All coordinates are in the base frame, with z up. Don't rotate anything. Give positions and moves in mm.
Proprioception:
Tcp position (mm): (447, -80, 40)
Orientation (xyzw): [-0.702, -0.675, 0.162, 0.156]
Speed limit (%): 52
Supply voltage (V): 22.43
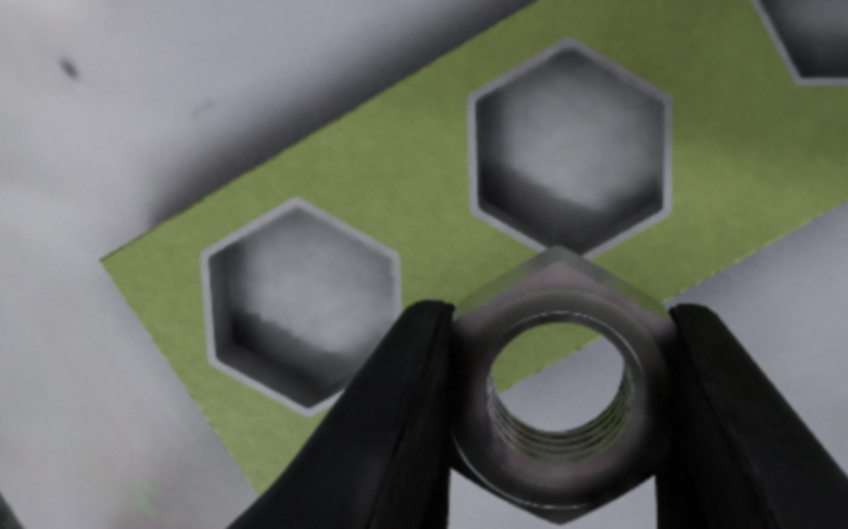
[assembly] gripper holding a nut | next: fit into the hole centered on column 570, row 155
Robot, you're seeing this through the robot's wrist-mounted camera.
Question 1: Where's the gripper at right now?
(447, -80, 40)
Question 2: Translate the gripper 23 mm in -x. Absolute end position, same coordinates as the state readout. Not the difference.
(424, -80, 40)
